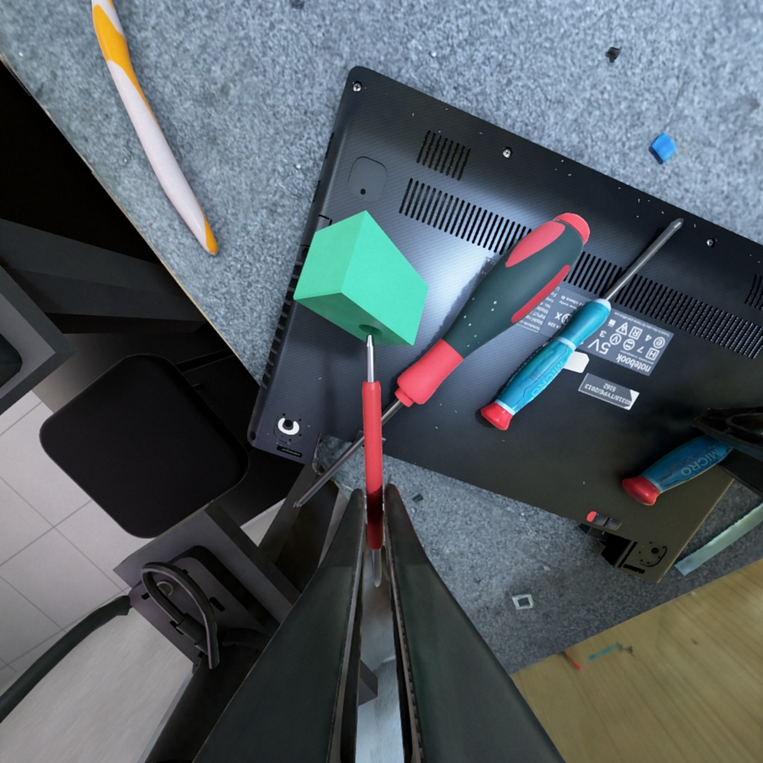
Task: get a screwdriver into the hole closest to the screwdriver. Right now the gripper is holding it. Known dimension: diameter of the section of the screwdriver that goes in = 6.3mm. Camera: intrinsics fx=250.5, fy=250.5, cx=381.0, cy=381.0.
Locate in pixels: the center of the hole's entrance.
[370, 329]

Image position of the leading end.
[369, 334]

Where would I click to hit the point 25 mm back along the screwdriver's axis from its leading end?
[371, 404]

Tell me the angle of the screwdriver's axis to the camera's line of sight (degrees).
89

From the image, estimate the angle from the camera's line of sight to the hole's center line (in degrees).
72

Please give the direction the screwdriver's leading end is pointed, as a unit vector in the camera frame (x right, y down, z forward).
[-0.02, -0.99, -0.17]

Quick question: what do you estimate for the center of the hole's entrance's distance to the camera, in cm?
8.6 cm

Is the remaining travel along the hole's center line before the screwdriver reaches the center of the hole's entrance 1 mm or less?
yes

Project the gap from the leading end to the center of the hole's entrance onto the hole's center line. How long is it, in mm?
1 mm

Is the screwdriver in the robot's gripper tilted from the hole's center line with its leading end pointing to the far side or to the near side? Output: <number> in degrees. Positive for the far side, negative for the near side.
-16

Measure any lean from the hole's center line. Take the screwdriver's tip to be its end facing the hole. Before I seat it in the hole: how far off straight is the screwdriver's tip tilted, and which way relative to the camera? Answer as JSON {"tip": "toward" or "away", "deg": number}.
{"tip": "toward", "deg": 16}

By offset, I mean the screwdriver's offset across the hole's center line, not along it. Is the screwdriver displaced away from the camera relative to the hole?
Yes

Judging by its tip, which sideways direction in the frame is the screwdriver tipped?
Left

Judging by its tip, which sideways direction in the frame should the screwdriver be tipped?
Right

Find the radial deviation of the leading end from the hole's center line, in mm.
3
